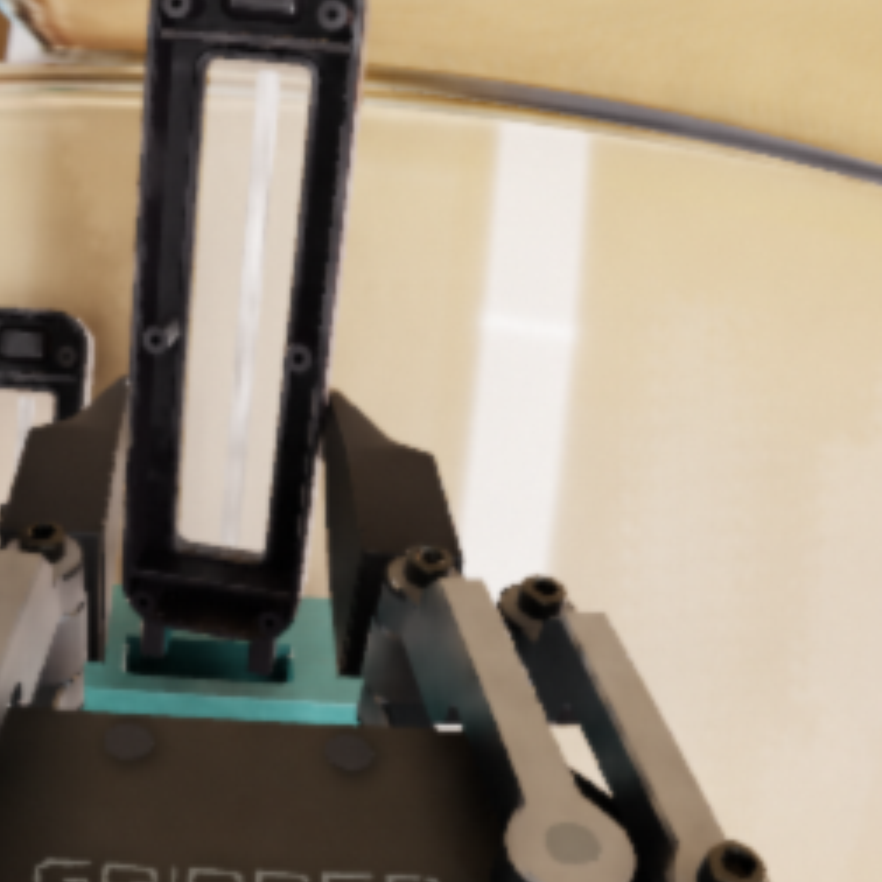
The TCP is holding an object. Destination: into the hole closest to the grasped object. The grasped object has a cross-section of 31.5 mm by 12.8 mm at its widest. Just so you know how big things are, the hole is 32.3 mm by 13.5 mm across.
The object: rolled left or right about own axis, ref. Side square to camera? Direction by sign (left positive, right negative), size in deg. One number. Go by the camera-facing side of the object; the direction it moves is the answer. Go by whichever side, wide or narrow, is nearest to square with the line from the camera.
9.4
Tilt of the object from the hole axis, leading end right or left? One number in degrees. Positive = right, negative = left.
-0.1
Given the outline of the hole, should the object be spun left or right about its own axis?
right
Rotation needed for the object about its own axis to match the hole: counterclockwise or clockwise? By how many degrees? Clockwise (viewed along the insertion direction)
counterclockwise, 10.6°
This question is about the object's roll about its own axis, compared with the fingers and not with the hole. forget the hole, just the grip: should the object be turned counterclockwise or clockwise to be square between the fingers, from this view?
counterclockwise
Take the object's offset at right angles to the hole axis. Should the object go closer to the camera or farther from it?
Farther
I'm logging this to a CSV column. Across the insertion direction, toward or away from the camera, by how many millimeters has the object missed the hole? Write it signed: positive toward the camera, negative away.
5.2
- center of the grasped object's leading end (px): (208, 654)
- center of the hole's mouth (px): (208, 659)
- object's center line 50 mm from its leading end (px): (228, 397)
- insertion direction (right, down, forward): [-0.07, 0.86, 0.50]
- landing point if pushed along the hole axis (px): (207, 674)
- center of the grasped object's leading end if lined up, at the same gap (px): (209, 639)
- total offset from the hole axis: 5.2 mm
